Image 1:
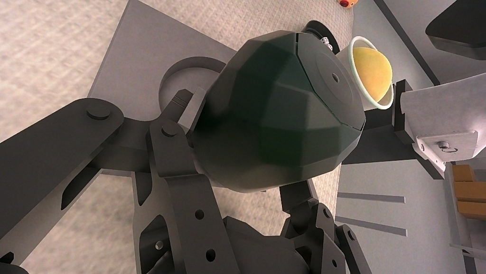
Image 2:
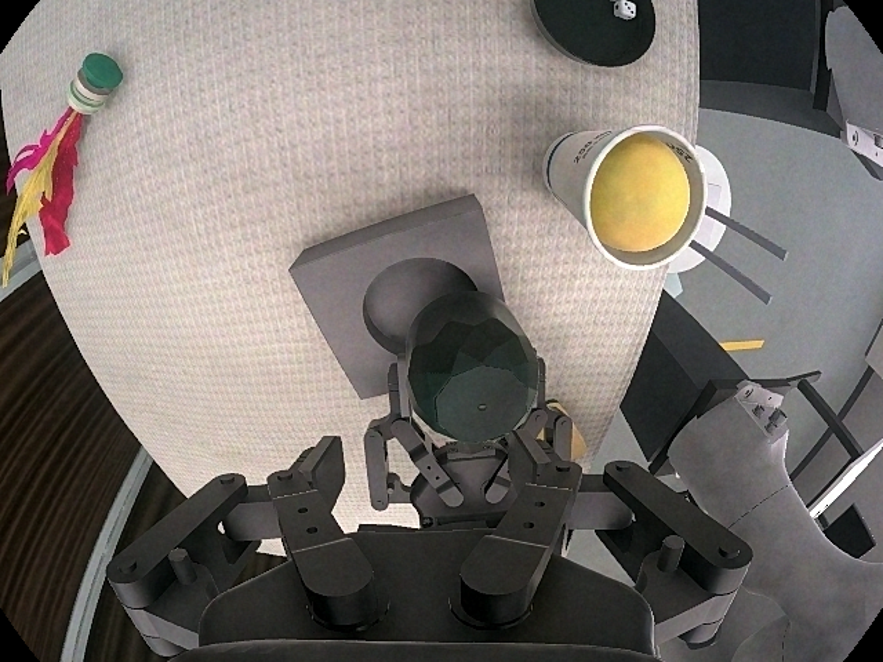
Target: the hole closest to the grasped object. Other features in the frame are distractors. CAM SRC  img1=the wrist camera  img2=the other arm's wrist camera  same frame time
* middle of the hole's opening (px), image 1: [215, 103]
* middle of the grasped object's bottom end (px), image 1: [244, 136]
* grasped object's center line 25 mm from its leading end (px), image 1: [267, 121]
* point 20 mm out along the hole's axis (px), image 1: [225, 91]
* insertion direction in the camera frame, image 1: [-0.49, 0.21, 0.85]
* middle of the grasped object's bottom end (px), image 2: [465, 347]
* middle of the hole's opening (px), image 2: [422, 313]
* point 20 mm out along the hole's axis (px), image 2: [422, 330]
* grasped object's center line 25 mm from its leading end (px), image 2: [470, 365]
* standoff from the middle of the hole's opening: 13.8 mm
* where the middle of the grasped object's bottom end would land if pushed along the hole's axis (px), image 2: [463, 334]
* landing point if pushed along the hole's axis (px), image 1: [235, 140]
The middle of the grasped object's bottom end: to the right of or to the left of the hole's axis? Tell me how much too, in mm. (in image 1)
17.7 mm right
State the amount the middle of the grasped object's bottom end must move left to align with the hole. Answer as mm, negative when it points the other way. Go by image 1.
+17.7
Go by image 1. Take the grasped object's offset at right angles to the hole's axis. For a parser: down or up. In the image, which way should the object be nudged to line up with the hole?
up
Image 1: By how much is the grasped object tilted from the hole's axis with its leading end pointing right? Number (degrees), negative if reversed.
-5
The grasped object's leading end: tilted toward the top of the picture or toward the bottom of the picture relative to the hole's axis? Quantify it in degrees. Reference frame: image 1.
10 deg down
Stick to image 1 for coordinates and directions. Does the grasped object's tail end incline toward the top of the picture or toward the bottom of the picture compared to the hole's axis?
up
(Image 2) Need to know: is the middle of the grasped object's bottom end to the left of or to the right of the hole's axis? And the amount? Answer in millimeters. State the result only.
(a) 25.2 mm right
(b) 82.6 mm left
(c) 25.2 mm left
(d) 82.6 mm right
a
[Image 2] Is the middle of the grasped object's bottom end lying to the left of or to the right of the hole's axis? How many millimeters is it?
25.2 mm right
